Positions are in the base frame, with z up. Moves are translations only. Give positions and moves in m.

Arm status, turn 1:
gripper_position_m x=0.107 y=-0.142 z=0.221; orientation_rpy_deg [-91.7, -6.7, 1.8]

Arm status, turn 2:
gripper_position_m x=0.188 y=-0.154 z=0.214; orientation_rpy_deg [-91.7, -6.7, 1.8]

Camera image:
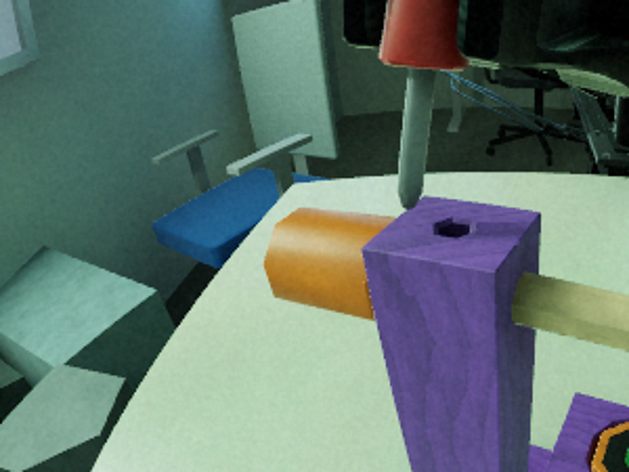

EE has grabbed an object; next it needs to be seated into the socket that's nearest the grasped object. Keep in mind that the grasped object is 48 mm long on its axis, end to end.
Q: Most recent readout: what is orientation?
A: [-91.7, -6.7, 1.8]

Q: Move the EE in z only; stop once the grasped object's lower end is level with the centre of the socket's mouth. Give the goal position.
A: x=0.188 y=-0.154 z=0.210

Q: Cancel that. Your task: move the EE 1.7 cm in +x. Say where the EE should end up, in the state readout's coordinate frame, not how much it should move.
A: x=0.205 y=-0.154 z=0.214
